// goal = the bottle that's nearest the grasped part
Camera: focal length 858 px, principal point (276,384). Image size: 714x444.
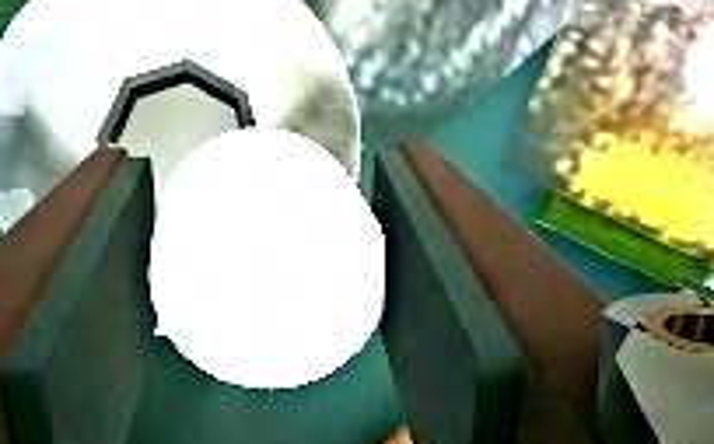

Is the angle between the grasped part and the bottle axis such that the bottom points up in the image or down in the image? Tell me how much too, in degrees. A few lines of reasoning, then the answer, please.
Bottom at (260,235)
10 mm back along its center line: (261,256)
If it were straight, that would be at (266,239)
The difference has a component of 16.4 px down in the image
At about 8.22 px/mm, that's 16.4 / 8.22 = 2.0 mm
Its upper end leans asin(2.0 / 10) = 12° that way, so its bottom points up in the image
Answer: 12° up

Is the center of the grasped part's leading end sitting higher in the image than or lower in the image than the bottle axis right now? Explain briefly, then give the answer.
Bottom at (260,235), bottle at (180,148)
Gap along the axis ≈ 8.3 mm
Pushed straight on, it lands at (256,232)
Its miss has a component of 84.0 px down in the image
Scale that way ≈ 7.26 px/mm
Offset = 84.0 / 7.26 = 11.6 mm
Answer: lower

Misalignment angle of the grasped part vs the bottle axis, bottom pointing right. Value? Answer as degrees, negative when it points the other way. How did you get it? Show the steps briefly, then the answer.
Bottom at (260,235)
10 mm back along its center line: (261,256)
If it were straight, that would be at (266,239)
The difference has a component of 5.6 px left
At about 8.12 px/mm, that's 5.6 / 8.12 = 0.7 mm
Its upper end leans asin(0.7 / 10) = 4° that way, so its bottom points right
Answer: 4
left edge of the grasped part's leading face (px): (155,234)
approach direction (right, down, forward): [-0.09, -0.22, 0.97]
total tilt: 12°
